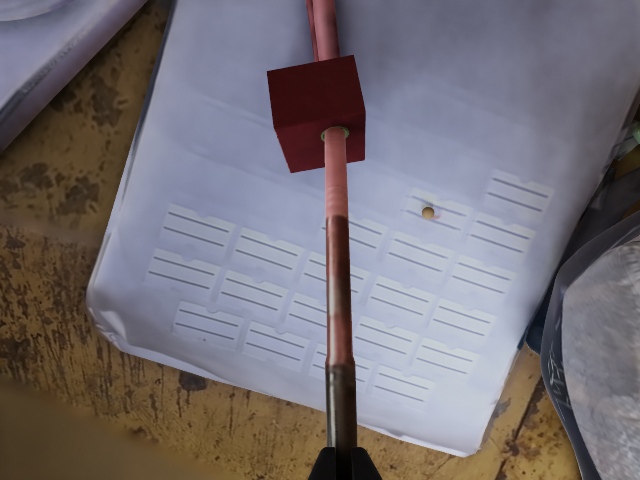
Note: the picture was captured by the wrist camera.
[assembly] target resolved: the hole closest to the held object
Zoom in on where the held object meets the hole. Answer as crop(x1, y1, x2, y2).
crop(230, 110, 370, 250)
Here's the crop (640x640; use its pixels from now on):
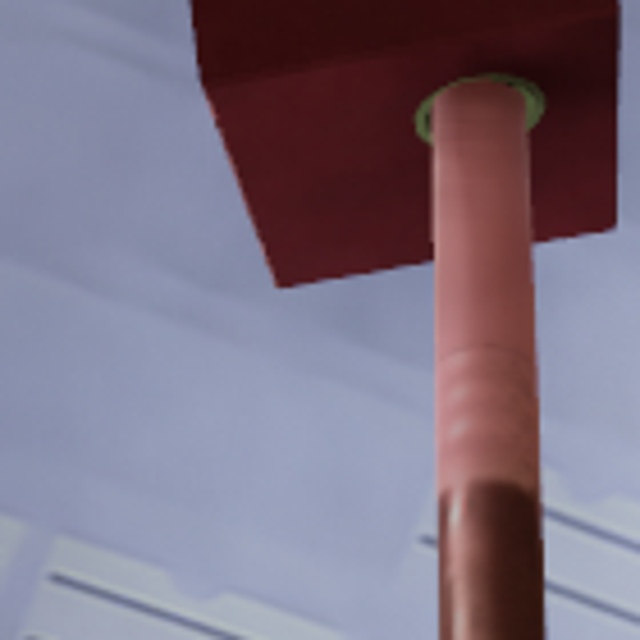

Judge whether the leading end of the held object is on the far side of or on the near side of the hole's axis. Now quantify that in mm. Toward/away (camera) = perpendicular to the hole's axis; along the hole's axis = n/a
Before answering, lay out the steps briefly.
Leading end at (479, 95), hole at (480, 114)
Gap along the axis ≈ 1.3 mm
Pushed straight in, it lands at (476, 80)
Its miss has a component of 33.9 px to the near side
Scale that way ≈ 7.66 px/mm
Offset = 33.9 / 7.66 = 4.4 mm
So: 4.4 mm to the near side

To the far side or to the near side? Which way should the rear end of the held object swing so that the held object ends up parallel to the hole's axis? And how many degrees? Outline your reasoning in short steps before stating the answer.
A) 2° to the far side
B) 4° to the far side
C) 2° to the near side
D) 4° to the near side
If it were straight, the held object would be seen about 57° from end-on
It's seen about 55° from end-on
Its rear end leans 57 - 55 = 2° to the near side, so its leading end points to the far side
So: A

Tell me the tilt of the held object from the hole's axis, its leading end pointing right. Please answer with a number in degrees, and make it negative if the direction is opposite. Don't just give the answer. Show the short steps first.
Leading end at (479, 95)
30 mm back along its center line: (488, 482)
If it were straight, that would be at (548, 482)
The difference has a component of 59.5 px left
At about 15.15 px/mm, that's 59.5 / 15.15 = 3.9 mm
Its rear end leans asin(3.9 / 30) = 7° that way, so its leading end points right
So: +7

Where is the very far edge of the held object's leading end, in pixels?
(483, 123)

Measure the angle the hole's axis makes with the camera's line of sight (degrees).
58

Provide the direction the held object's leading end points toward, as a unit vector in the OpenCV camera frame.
[-0.01, -0.94, 0.34]

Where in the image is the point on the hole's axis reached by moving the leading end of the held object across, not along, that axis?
(482, 129)
